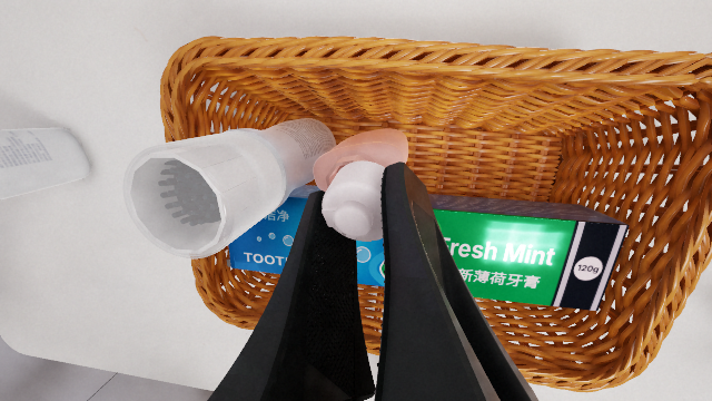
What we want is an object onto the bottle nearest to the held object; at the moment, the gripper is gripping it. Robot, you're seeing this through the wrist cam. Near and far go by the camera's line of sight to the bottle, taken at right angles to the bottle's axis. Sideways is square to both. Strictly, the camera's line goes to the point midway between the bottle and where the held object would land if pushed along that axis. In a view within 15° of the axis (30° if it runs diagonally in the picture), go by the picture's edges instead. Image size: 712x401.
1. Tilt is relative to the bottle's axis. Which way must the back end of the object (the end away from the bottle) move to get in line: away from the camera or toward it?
Toward it
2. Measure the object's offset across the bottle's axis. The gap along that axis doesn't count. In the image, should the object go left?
Yes
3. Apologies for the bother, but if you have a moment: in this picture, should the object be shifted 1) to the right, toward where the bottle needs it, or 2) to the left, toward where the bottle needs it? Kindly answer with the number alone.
2
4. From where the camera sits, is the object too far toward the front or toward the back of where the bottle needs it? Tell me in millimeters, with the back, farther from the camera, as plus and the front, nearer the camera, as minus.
-6.8 mm
